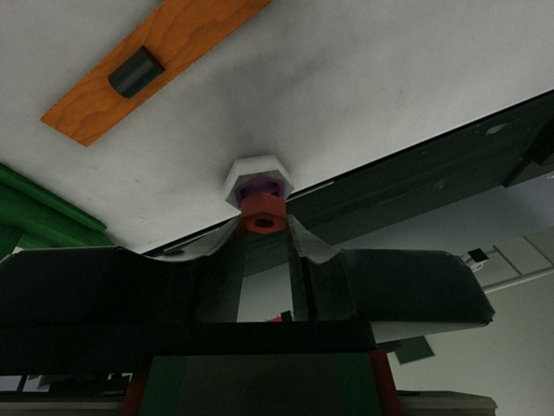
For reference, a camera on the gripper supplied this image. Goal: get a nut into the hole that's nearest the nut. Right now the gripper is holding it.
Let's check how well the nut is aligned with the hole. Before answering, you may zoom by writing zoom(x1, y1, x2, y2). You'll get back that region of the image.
zoom(210, 150, 310, 250)
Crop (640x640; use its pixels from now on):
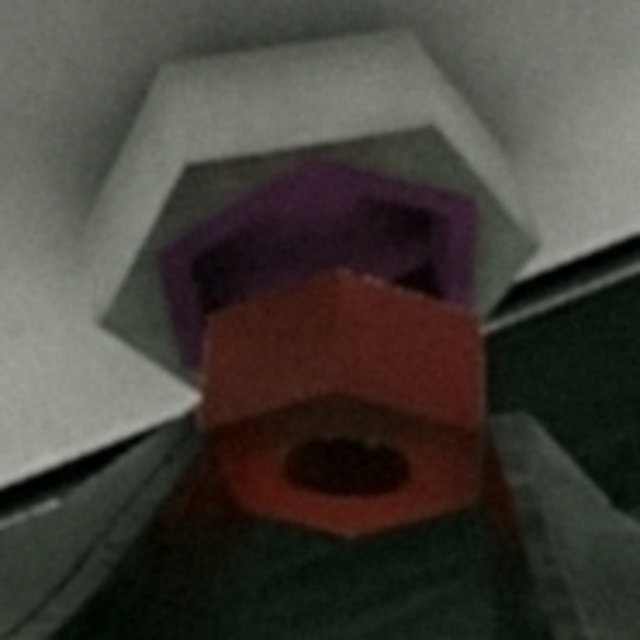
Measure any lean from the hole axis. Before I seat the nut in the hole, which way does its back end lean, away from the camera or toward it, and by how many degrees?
Away from the camera, by 4 degrees.
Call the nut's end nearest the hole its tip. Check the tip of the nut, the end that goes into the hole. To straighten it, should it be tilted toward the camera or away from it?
Away from it
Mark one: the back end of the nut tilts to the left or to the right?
left
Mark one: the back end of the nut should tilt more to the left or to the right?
right
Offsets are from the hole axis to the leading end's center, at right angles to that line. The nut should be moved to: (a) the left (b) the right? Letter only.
a
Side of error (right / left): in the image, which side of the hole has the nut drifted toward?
Right
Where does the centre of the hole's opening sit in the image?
[324, 286]
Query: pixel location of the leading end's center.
[348, 355]
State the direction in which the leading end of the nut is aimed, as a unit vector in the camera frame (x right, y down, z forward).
[0.00, -0.85, 0.52]
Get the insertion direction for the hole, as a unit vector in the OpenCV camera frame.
[-0.23, -0.78, 0.58]
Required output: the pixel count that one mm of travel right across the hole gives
8.9
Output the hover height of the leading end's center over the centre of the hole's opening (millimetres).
10.6 mm
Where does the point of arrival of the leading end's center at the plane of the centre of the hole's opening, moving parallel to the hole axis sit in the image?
[330, 282]
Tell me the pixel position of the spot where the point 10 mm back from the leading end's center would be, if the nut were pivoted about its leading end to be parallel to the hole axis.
[367, 430]
